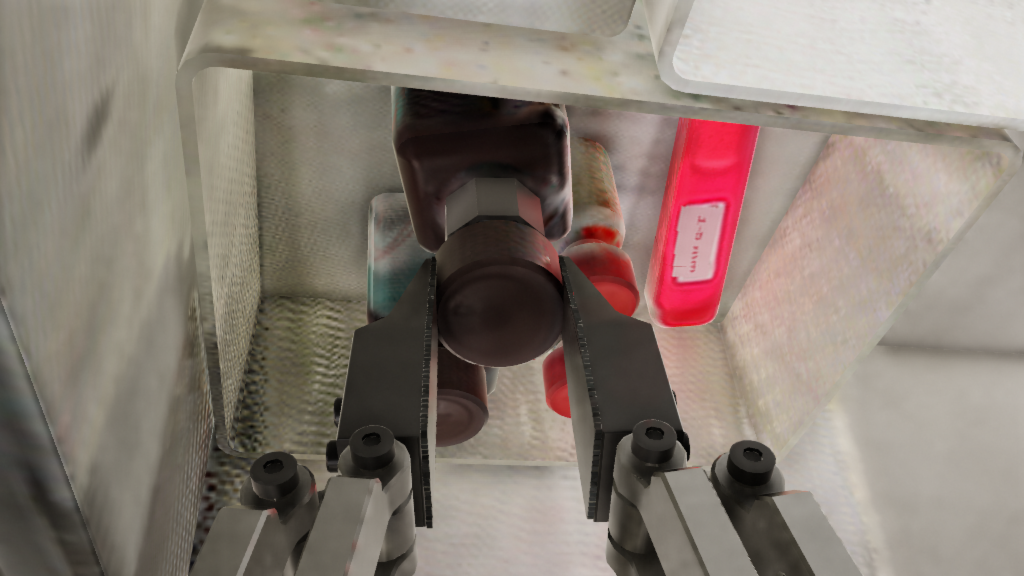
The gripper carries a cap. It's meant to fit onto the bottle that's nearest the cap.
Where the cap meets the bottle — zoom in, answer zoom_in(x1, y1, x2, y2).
zoom_in(410, 100, 650, 340)
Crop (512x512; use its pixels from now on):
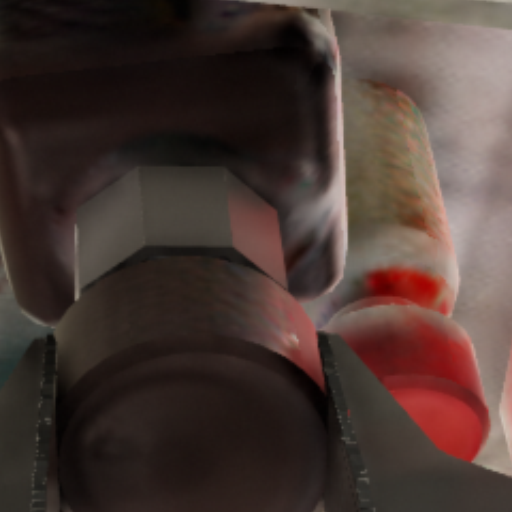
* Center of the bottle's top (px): [181, 320]
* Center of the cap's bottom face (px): [184, 372]
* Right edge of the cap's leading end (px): [324, 360]
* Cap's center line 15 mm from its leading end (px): [191, 465]
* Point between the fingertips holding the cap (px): [186, 353]
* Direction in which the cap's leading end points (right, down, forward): [-0.06, -0.58, 0.81]
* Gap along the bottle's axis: 9 mm
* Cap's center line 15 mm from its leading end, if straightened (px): [195, 493]
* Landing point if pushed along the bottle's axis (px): [178, 305]
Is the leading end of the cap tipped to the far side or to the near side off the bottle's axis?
Far side
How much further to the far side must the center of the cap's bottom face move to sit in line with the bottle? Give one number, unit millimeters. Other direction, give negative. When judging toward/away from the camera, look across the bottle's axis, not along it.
2
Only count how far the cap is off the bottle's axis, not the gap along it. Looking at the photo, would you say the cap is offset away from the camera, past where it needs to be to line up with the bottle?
No
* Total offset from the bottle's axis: 2 mm
